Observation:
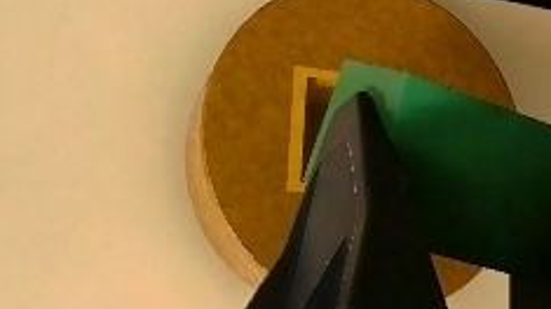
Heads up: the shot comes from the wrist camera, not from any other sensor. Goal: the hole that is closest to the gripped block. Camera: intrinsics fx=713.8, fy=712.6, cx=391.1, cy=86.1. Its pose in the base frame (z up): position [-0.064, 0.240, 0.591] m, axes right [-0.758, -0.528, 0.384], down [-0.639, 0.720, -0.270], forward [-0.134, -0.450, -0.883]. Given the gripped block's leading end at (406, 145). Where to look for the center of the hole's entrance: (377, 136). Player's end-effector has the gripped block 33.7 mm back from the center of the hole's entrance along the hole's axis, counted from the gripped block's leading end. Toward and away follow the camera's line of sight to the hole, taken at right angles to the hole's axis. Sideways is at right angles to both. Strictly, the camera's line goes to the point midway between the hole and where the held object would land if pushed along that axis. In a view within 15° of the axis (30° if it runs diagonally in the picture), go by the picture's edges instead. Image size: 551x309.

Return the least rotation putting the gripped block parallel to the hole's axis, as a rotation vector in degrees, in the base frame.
[19, 11, 0]
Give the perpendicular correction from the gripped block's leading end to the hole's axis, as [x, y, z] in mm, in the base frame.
[0.2, -11.7, 0.0]
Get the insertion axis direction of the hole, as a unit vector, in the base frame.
[0.00, 0.00, -1.00]
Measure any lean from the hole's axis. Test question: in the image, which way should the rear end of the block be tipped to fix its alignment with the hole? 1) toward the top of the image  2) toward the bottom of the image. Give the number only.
1
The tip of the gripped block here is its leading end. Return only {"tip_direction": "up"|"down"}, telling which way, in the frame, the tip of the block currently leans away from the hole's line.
{"tip_direction": "up"}
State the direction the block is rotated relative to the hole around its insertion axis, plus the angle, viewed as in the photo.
clockwise, 11°
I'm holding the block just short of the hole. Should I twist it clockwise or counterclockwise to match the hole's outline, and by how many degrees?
Counterclockwise, 11 degrees.
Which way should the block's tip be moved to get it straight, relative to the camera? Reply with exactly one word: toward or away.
toward
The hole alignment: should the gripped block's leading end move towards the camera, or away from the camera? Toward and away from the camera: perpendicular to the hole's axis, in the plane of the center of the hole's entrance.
away
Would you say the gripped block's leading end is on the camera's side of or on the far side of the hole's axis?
camera's side
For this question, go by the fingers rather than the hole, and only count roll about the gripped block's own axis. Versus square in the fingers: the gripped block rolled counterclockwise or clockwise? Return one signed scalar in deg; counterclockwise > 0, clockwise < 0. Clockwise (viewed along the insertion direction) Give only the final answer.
-1
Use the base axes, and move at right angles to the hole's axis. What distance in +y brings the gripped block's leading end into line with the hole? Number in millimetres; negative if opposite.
-11.7
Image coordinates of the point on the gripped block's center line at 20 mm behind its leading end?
(443, 164)
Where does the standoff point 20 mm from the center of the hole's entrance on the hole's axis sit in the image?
(408, 118)
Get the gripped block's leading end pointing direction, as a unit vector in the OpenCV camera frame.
[-0.33, -0.10, 0.94]
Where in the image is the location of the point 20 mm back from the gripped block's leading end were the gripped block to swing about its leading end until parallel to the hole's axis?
(449, 124)
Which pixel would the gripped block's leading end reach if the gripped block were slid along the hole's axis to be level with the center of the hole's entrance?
(352, 171)
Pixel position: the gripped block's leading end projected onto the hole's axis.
(433, 104)
